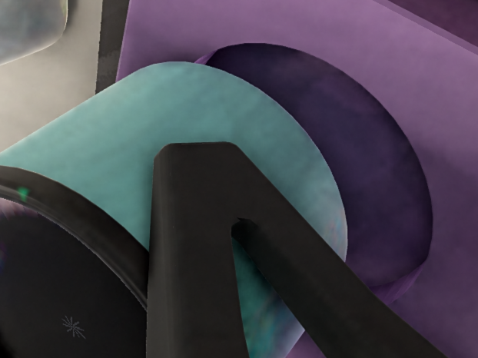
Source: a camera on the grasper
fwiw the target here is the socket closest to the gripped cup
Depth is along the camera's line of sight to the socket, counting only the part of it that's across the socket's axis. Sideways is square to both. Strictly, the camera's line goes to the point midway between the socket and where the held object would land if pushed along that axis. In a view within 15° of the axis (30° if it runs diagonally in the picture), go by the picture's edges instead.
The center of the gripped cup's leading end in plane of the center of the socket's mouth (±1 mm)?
No
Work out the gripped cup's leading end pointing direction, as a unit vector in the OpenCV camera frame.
[0.52, -0.43, 0.73]
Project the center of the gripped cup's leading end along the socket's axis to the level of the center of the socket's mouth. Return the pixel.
(232, 180)
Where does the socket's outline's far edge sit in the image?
(209, 252)
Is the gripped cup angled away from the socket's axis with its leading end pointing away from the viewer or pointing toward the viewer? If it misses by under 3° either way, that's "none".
none
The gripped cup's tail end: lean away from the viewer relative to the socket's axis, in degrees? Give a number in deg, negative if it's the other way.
-1
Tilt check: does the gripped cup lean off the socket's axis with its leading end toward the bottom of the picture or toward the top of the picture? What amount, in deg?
Up, 1°
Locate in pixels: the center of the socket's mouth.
(282, 188)
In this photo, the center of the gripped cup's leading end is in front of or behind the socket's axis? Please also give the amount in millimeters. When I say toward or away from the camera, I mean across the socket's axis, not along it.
Behind, 10 mm
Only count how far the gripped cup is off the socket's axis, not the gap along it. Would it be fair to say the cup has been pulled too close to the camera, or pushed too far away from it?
pushed
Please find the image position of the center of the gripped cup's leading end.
(216, 193)
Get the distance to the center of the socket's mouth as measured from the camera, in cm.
15.0 cm
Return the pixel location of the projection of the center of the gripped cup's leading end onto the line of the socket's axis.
(267, 203)
